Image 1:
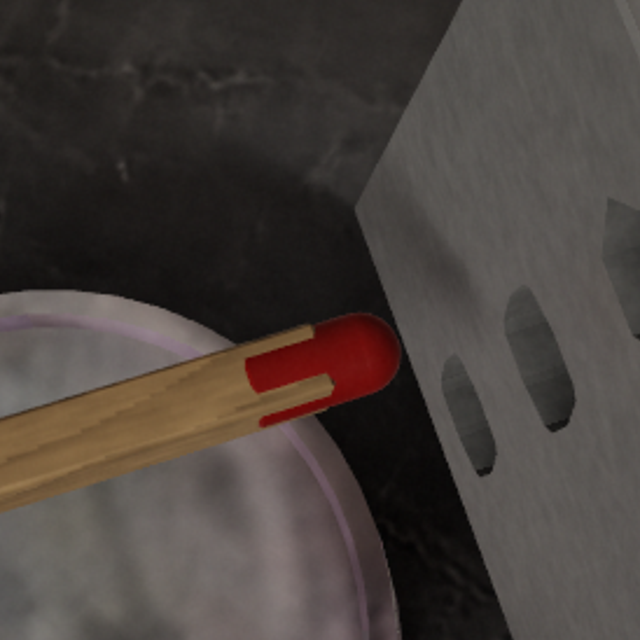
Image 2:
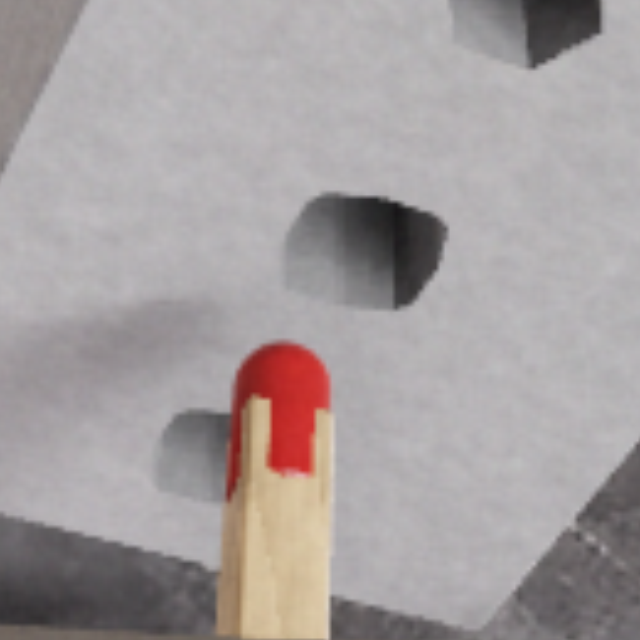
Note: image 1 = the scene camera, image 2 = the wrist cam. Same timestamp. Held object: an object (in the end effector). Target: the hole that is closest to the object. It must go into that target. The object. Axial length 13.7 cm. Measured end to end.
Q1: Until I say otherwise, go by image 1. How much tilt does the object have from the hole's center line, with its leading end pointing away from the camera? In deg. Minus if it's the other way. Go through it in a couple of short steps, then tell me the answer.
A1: If it were straight, the object would be seen about 76° from end-on
It's seen about 77° from end-on
Its rear end leans 77 - 76 = 1° further from the camera, so its leading end points nearer to the camera
Answer: -1

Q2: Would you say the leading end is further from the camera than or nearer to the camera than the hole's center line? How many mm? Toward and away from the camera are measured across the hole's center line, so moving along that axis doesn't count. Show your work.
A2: Image 1: leading end at (398, 341), hole at (538, 359)
Image 2: leading end at (283, 352), hole at (361, 253)
Let g be the gap along the axis, d the offset away from image 1's camera, and s the offset downward in image 1
s ≈ -5.2 mm
In image 1 it looks 10.9 mm out along the axis: 0.95 g + 0.31 d + 0.01 s = 10.9
In image 2 it looks -5.9 mm across the axis (right is positive): -0.55 d + 0.84 s = -5.9
Solving: g = 10.6 mm, d = 2.8 mm
Answer: 2.8 mm further

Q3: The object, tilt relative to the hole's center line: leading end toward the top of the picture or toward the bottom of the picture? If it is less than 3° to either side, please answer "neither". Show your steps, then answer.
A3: Leading end at (398, 341)
30 mm back along its center line: (64, 445)
If it were straight, that would be at (65, 449)
The difference has a component of 4.0 px toward the top of the picture
At about 11.96 px/mm, that's 4.0 / 11.96 = 0.3 mm
Its rear end leans asin(0.3 / 30) = 1° that way, so its leading end points toward the bottom of the picture
Answer: neither
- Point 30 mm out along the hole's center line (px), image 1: (209, 468)
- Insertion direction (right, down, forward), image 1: [0.94, -0.29, 0.19]
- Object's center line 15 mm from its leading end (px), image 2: (276, 516)
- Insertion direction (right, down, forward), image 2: [-0.06, -0.70, 0.71]
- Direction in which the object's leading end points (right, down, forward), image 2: [-0.04, -0.71, 0.71]
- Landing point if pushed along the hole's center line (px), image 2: (285, 249)
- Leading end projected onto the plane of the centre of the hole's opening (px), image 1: (509, 305)

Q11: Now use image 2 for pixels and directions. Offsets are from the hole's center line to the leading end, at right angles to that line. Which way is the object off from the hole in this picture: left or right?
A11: left

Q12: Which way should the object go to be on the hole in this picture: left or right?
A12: right
